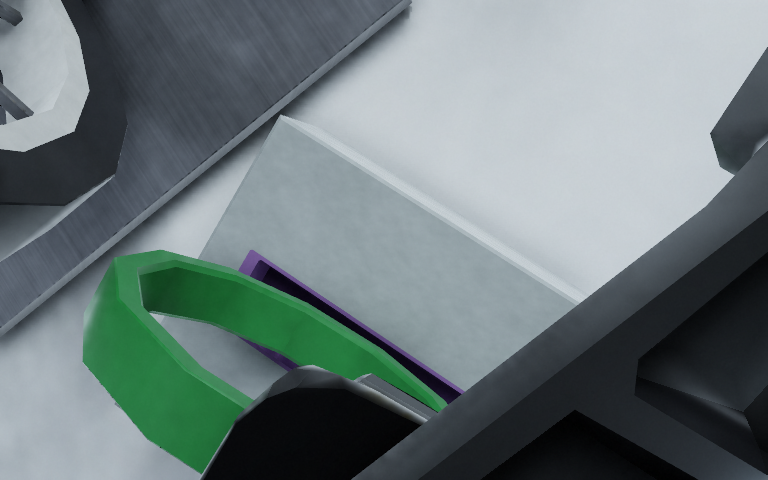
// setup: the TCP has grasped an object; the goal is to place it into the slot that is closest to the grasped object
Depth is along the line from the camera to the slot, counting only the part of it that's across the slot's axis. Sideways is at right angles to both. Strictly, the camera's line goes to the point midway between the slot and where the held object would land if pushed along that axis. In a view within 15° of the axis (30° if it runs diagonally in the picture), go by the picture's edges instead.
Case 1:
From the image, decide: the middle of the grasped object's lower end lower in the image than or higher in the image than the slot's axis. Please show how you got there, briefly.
Leading end at (331, 348), slot at (346, 362)
Gap along the axis ≈ 5.2 mm
Pushed straight in, it lands at (338, 345)
Its miss has a component of 18.8 px toward the top of the picture
Scale that way ≈ 4.43 px/mm
Offset = 18.8 / 4.43 = 4.2 mm
Final answer: higher
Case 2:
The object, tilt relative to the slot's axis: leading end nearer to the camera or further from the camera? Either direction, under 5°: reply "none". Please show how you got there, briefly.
If it were straight, the object would be seen about 19° from end-on
It's seen about 16° from end-on
Its rear end leans 19 - 16 = 3° nearer to the camera, so its leading end points further from the camera
Final answer: none
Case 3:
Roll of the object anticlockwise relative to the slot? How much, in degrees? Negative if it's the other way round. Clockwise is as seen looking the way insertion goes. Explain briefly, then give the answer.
Across its leading end, its midline runs from (284, 319) to (379, 378)
Matched to the slot, that would run from (285, 318) to (378, 379)
So it's rolled about 1° anticlockwise
Final answer: 1
